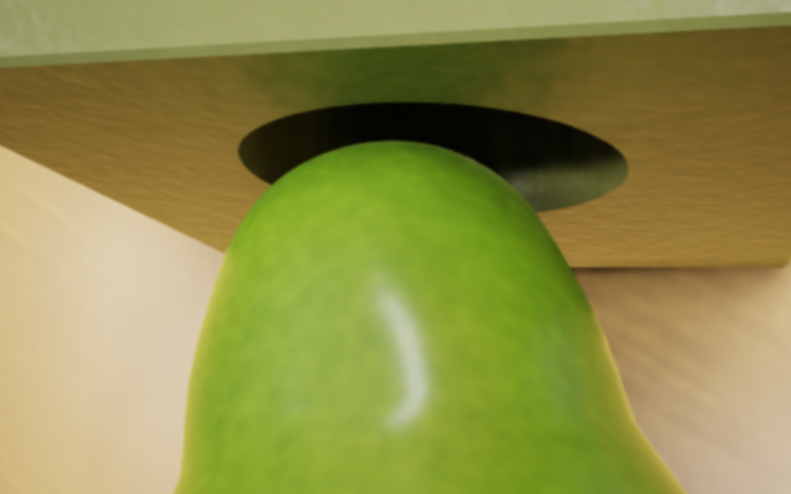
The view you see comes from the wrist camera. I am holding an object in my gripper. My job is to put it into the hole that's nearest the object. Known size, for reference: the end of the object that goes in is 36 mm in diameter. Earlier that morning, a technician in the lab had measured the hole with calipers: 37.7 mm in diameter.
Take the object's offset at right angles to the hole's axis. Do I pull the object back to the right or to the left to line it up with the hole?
right
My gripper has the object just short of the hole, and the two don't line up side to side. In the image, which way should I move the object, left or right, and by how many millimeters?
Right, 5.8 mm
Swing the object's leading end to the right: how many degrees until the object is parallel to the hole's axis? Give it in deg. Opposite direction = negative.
+10
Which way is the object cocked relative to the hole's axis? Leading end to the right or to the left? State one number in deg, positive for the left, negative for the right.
+10
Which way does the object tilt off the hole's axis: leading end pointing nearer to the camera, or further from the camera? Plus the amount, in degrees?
7° further
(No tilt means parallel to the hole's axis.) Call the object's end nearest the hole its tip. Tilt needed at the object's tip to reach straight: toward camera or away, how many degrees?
Toward, 7°
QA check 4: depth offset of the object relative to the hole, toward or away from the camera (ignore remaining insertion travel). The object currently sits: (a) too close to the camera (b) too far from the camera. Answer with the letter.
a
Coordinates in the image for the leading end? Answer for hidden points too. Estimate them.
[370, 163]
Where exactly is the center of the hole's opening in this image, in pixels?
[431, 171]
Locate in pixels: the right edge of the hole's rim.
[622, 182]
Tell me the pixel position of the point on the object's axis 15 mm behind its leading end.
[391, 318]
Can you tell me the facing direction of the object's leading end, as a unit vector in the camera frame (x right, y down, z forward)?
[-0.14, -0.94, 0.31]
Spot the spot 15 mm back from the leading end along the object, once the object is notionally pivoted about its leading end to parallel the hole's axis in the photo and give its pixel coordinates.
[360, 323]
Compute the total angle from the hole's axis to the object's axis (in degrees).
13
